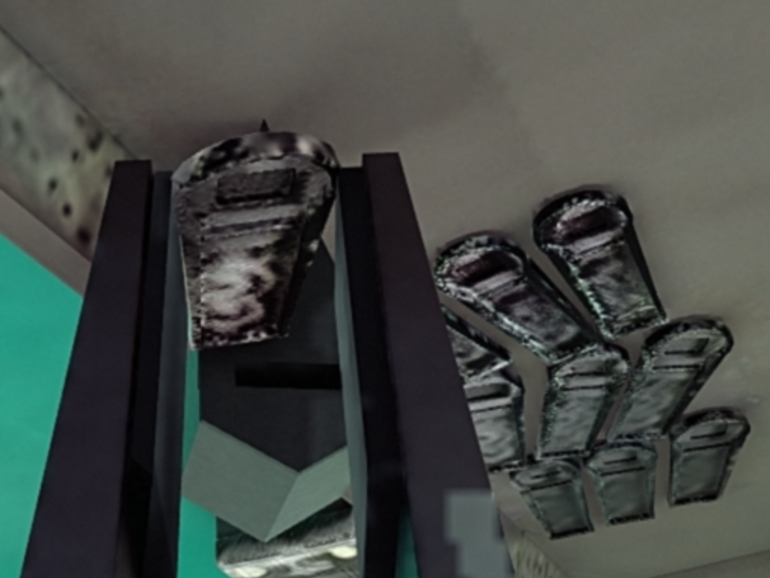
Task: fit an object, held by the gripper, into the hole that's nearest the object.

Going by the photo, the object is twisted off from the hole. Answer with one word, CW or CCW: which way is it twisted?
CCW
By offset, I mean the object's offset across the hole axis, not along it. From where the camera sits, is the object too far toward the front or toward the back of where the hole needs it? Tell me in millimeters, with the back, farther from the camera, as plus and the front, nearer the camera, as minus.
+1.9 mm
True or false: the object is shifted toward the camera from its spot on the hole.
False
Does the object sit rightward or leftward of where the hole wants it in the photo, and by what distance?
Leftward, 9.2 mm
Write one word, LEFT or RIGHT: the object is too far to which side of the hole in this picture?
LEFT
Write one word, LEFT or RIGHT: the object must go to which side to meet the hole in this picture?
RIGHT
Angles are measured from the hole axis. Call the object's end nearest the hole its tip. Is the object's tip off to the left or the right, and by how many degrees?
The right, 4°
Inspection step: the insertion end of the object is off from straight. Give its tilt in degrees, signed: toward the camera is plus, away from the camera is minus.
-13°
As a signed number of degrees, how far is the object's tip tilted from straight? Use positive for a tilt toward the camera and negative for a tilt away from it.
-13°
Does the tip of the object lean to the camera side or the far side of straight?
It leans to the far side, by 13°.
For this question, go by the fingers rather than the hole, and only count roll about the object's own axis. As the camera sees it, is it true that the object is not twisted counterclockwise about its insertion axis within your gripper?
No
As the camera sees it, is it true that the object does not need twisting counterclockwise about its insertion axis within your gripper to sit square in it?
Yes
